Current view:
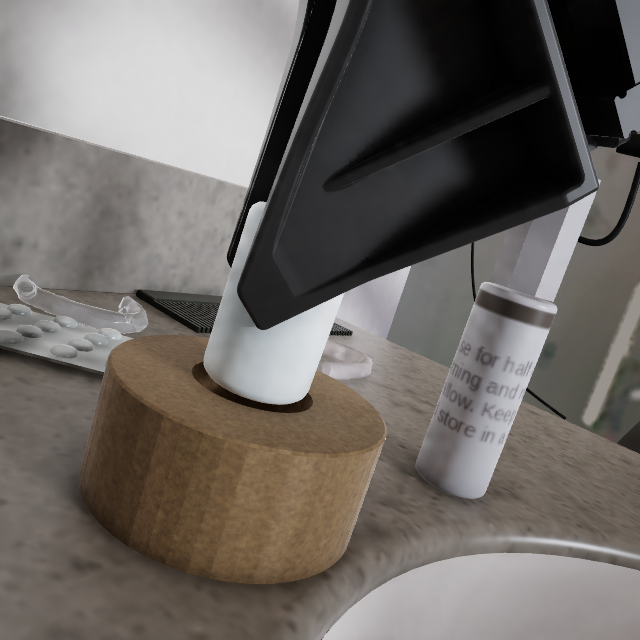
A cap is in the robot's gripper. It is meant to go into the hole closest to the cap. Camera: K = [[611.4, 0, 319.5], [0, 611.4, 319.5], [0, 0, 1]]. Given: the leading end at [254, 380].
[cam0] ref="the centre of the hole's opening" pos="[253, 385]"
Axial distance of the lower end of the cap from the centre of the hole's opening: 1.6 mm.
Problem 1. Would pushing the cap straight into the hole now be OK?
Not yet. Swing the cap's rear end 4° further from the camera, pivoting on its leading end. Then guide it straight in.

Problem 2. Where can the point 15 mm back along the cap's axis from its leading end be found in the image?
[271, 330]

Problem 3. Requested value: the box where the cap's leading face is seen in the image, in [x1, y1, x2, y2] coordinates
[202, 356, 305, 407]

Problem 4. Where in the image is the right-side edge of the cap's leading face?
[305, 396]

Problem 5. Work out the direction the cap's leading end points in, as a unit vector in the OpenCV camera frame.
[-0.33, 0.91, 0.25]

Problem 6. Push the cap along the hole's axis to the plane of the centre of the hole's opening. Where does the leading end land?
[252, 385]

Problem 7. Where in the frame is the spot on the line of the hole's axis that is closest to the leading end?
[255, 379]

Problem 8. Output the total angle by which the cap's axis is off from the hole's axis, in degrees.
4°
